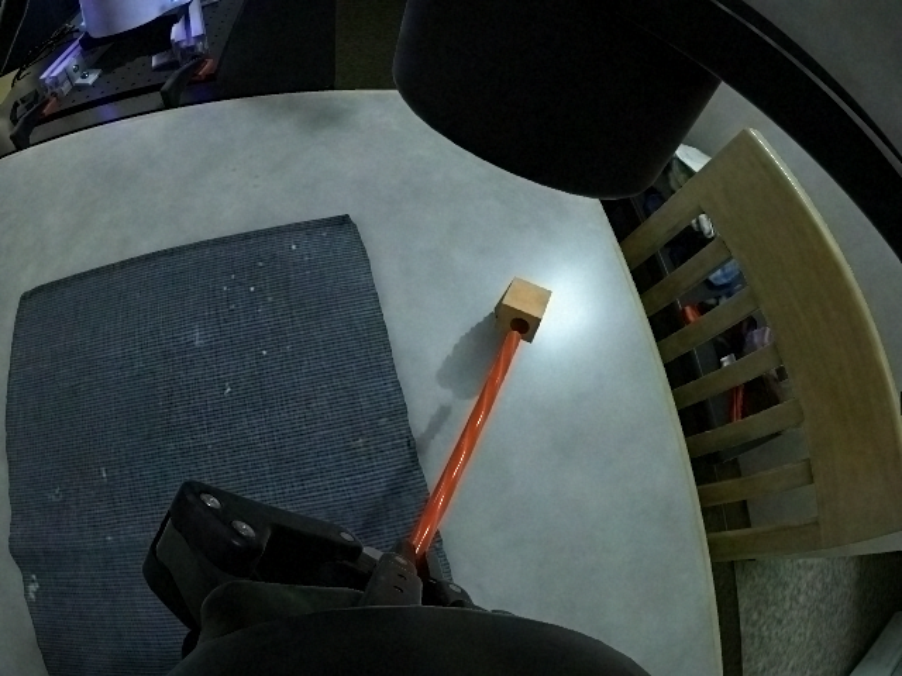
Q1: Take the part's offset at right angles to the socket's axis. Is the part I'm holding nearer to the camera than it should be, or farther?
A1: It's nearer than it should be.
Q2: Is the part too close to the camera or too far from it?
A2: Too close
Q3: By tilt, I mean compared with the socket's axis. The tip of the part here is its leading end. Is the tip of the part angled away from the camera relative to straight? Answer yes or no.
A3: yes
